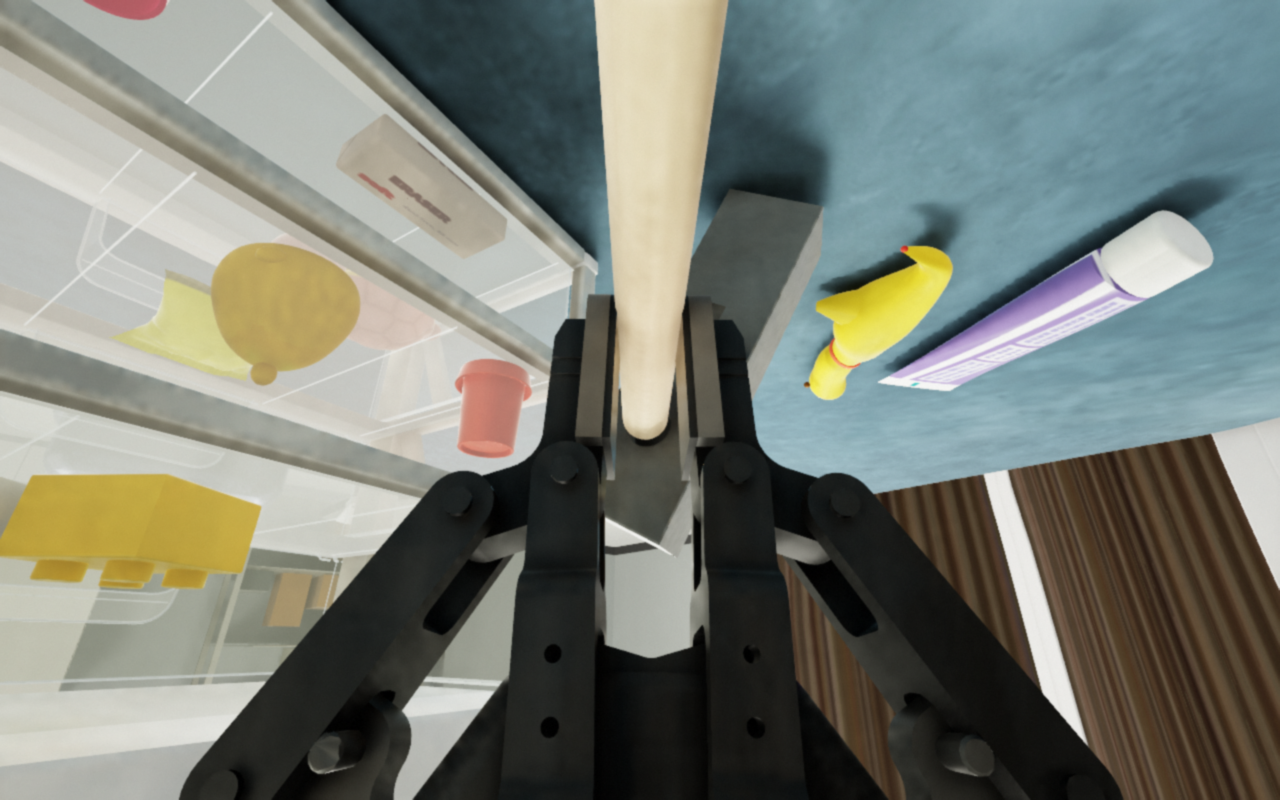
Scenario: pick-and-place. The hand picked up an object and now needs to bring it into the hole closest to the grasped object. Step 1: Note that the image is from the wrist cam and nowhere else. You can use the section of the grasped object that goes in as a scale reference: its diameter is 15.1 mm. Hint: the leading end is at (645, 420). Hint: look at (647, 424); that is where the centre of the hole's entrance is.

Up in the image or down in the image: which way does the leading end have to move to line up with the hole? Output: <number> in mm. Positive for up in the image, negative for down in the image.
0.2
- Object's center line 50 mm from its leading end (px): (647, 349)
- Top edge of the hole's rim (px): (647, 402)
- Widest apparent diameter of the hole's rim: 47 px
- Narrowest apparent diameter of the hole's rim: 42 px
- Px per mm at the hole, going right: 2.8
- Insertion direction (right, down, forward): [0.26, 0.40, 0.88]
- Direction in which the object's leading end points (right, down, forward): [0.00, 0.40, 0.92]
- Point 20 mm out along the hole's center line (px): (632, 401)
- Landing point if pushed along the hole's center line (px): (648, 424)
